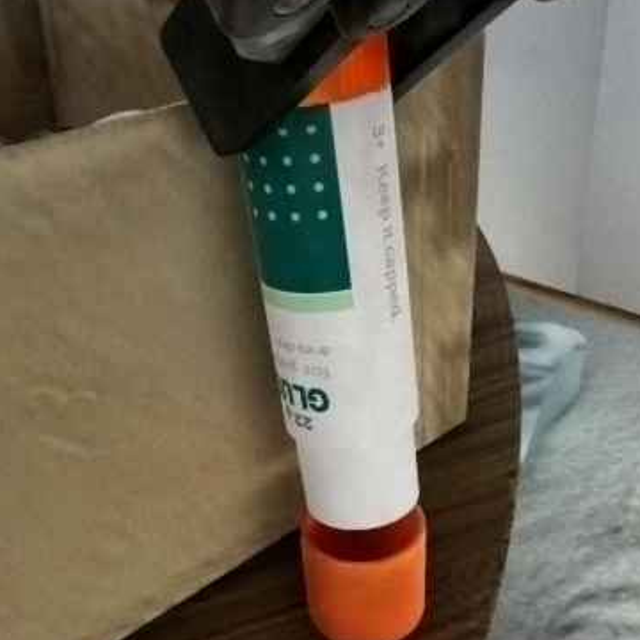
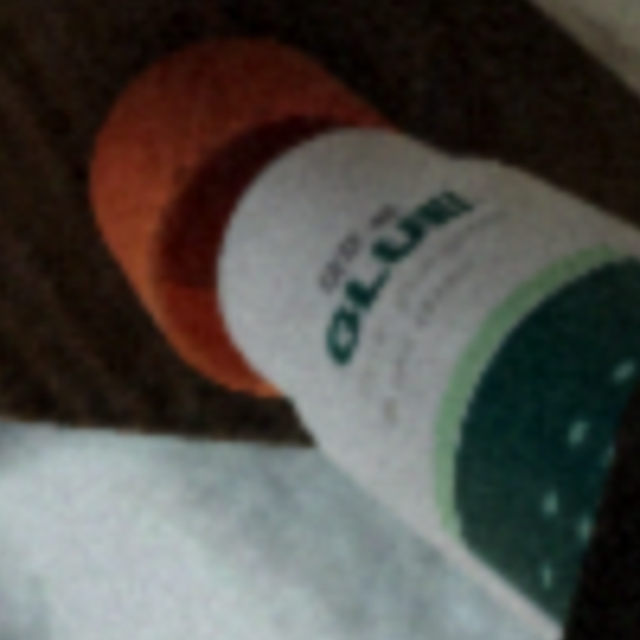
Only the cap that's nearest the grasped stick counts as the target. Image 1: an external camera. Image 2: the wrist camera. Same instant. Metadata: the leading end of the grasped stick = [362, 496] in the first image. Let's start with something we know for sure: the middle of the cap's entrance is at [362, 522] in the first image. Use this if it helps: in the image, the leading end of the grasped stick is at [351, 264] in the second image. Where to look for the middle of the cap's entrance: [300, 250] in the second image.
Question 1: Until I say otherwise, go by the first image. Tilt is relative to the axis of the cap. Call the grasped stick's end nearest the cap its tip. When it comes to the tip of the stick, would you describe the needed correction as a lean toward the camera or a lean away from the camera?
Away
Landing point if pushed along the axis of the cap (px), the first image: [363, 513]
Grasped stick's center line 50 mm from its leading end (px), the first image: [332, 266]

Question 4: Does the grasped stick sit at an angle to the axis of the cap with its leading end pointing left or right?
Right

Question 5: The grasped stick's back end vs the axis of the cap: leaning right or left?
Left
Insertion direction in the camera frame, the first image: [0.05, 0.80, 0.59]
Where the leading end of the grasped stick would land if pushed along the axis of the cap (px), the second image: [335, 247]
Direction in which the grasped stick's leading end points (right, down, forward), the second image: [-0.48, -0.15, 0.87]

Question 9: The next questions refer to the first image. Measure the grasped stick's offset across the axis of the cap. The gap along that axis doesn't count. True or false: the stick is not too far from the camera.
False
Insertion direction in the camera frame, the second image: [-0.41, -0.23, 0.88]
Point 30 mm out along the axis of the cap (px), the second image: [414, 379]
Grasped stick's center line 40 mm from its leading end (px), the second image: [566, 403]
